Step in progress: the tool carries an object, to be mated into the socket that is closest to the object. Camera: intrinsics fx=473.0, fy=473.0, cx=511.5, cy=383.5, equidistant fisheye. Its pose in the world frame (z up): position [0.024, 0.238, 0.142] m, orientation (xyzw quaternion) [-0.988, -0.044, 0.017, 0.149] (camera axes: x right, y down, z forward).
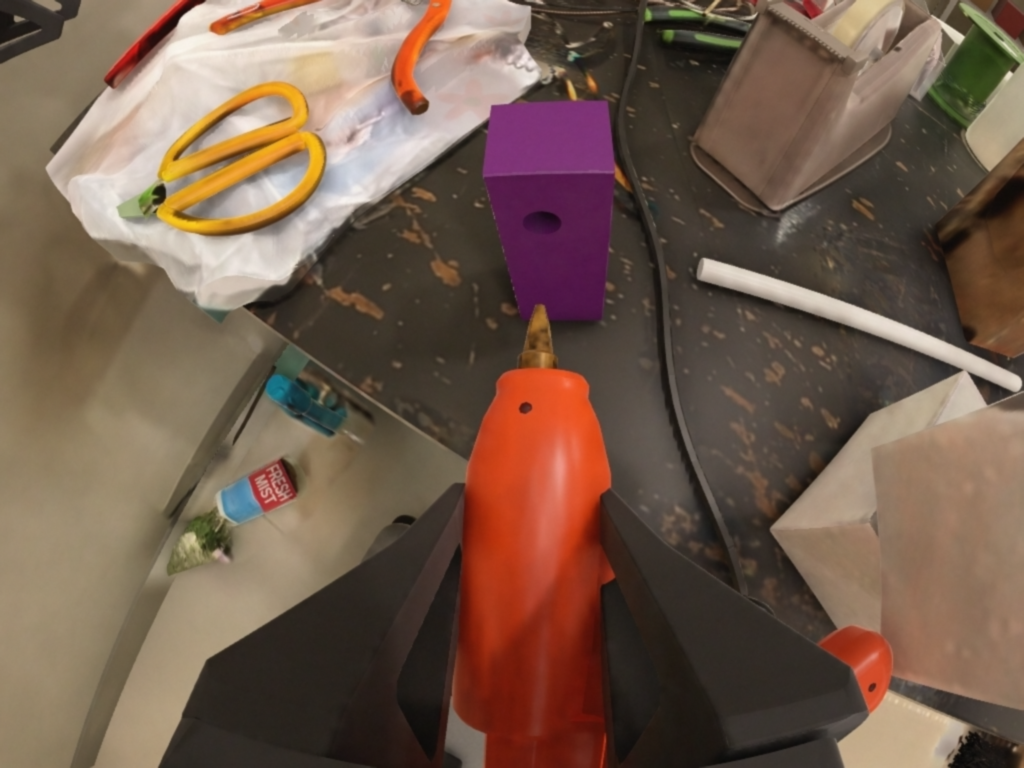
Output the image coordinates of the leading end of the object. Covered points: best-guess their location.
(539, 305)
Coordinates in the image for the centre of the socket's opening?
(542, 223)
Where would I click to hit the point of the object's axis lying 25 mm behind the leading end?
(535, 401)
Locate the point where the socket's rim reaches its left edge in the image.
(522, 222)
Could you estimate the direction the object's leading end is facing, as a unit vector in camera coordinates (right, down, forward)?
[0.06, -0.97, 0.22]
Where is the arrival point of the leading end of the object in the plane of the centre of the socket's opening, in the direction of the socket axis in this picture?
(542, 218)
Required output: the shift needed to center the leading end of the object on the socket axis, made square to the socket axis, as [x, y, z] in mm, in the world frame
[0.0, 0.0, -2.5]
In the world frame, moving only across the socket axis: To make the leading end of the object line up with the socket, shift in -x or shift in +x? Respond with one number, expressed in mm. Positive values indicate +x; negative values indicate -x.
0
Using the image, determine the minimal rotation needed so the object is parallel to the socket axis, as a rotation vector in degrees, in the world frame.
[-4, 0, 0]
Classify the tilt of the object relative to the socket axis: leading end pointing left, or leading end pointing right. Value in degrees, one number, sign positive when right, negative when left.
0
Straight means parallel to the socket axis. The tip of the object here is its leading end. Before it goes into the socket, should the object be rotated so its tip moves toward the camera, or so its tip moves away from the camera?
It should be rotated so its tip moves away from the camera.
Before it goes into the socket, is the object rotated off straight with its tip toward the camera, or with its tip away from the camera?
It's rotated with its tip toward the camera.
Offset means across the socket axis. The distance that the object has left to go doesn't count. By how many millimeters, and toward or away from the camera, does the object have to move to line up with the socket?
2 mm away from the camera.
